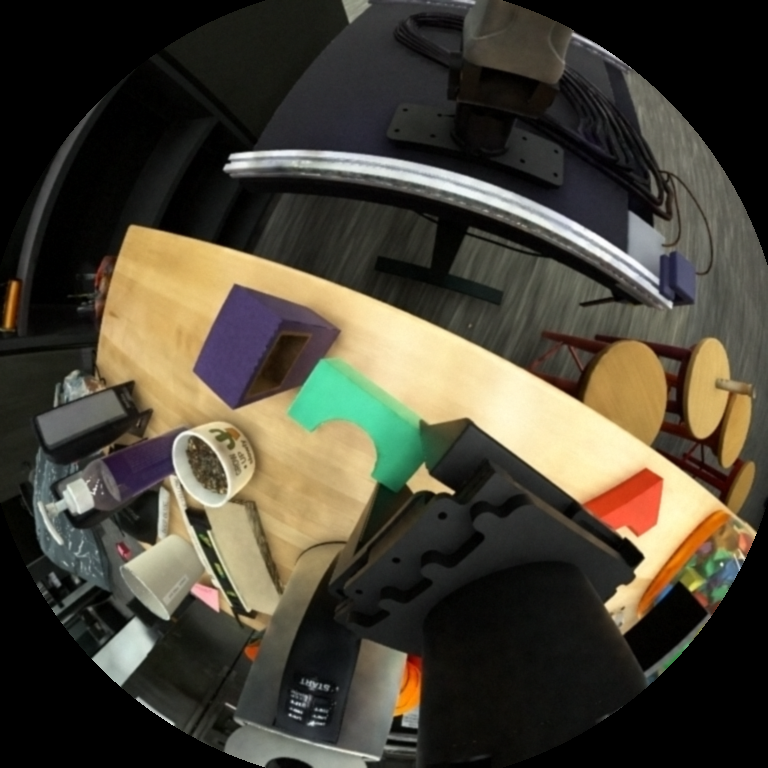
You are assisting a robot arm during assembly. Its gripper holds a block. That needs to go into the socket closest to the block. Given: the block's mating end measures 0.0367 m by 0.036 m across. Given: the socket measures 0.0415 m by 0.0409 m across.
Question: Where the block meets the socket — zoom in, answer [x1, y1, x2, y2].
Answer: [160, 190, 470, 500]
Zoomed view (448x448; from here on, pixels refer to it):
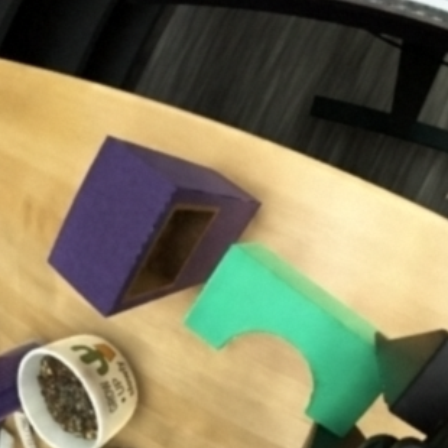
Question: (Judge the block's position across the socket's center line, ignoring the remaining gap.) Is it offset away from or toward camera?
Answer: Toward
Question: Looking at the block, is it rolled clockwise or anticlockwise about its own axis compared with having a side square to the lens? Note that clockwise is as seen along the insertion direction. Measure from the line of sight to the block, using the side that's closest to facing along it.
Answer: anticlockwise
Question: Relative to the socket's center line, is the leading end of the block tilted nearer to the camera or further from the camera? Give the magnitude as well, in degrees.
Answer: 0°
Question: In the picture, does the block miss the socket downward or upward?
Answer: It misses upward in the picture.
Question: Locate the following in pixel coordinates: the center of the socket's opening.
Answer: [173, 251]
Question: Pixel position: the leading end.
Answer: [222, 279]
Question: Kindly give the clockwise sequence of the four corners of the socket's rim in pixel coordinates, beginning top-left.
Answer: [175, 208], [216, 211], [172, 283], [126, 297]
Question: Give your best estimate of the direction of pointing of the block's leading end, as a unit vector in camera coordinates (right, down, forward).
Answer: [-0.81, -0.59, 0.02]
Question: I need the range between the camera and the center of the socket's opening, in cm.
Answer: 17.5 cm
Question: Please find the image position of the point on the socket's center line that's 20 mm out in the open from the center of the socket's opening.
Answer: [208, 278]
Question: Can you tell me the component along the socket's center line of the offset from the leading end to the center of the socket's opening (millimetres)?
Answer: 26 mm
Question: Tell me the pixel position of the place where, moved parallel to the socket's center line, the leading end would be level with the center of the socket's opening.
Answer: [176, 243]
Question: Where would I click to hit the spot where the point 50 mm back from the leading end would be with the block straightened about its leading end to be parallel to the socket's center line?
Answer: [322, 352]
